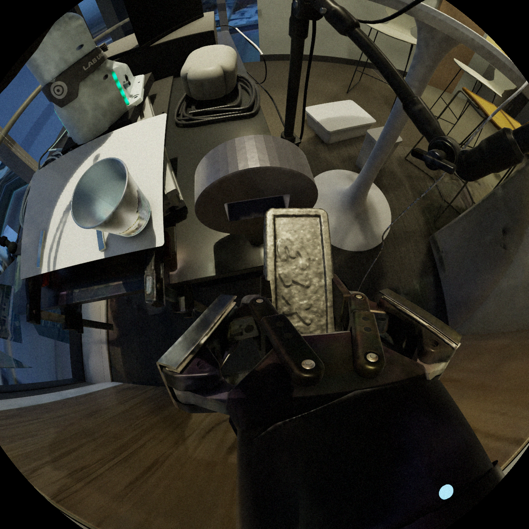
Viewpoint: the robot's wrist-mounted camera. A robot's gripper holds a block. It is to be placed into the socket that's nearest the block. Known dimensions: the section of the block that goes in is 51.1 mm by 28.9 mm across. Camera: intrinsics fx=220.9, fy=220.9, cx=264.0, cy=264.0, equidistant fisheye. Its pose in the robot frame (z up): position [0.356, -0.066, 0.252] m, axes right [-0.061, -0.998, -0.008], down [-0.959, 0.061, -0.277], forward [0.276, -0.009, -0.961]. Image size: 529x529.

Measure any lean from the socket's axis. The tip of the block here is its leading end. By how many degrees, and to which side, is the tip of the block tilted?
8° to the right

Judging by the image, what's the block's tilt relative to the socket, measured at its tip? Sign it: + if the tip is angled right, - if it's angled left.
8°

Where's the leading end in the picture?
[294, 213]

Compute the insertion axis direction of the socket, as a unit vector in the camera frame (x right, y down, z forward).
[-0.15, -0.95, 0.27]

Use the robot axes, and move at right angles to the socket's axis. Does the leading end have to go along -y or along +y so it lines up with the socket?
+y

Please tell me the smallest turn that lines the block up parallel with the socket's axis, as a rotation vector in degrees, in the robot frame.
[-1, 5, 8]

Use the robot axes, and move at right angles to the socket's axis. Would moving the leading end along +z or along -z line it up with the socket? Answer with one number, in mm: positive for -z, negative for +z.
4

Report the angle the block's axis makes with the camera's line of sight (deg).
66

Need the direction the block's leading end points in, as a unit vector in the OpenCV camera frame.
[-0.02, -0.98, 0.18]

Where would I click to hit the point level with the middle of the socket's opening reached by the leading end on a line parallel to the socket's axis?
[291, 201]

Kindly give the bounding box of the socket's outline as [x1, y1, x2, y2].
[222, 193, 290, 221]

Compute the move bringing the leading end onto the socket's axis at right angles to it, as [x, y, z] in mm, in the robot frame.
[-2.8, 29.2, -3.9]

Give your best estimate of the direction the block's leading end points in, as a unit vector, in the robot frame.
[0.99, -0.04, 0.09]

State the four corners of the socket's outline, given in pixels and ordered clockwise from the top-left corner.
[222, 203], [290, 193], [287, 213], [229, 221]

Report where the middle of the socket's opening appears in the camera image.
[257, 208]

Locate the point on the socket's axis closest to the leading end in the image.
[259, 220]

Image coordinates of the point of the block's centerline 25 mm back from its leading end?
[296, 242]

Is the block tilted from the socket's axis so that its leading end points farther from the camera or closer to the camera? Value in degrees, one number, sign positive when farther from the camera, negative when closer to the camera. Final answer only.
-4

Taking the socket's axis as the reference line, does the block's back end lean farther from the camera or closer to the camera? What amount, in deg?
4 degrees farther

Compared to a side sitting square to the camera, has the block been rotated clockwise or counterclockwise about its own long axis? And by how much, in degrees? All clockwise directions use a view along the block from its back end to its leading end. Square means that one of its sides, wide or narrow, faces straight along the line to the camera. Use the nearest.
10 degrees clockwise
